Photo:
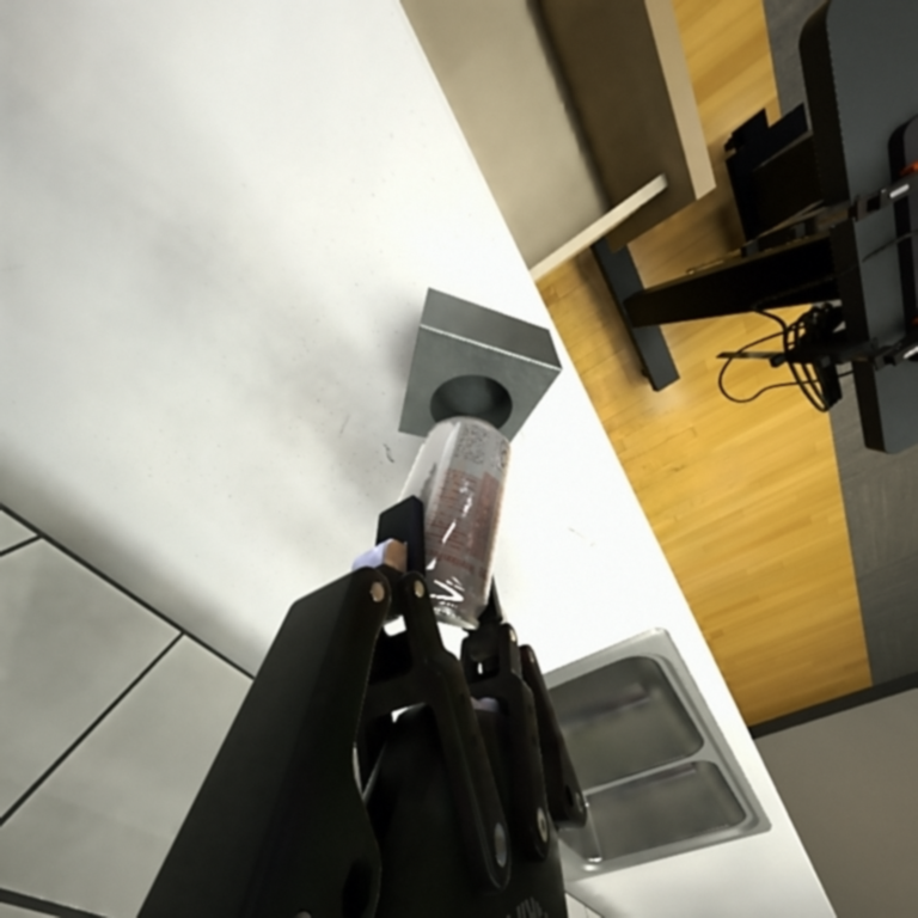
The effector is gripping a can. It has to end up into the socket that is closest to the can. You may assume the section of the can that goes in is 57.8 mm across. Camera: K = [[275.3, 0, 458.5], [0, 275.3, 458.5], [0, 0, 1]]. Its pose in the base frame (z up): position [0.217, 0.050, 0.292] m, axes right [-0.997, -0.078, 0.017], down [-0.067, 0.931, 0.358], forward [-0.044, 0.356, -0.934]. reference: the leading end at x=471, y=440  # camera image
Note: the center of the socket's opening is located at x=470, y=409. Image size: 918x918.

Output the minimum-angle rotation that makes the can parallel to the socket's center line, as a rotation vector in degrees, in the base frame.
[3, -11, 7]
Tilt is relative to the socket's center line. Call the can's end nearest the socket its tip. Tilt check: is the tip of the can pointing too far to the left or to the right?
right
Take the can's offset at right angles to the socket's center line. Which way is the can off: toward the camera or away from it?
Away from the camera, 5 mm.
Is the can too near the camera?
No
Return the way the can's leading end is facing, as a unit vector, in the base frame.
[-0.22, -0.55, -0.81]
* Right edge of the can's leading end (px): x=506, y=446
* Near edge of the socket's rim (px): x=470, y=374
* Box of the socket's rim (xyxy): [429, 374, 512, 437]
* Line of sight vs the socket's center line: 42°
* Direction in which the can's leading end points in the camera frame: [0.25, -0.79, 0.57]
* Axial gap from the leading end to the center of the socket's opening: 0.025 m
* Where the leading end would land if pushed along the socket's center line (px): x=471, y=414
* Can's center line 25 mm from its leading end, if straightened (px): x=471, y=471
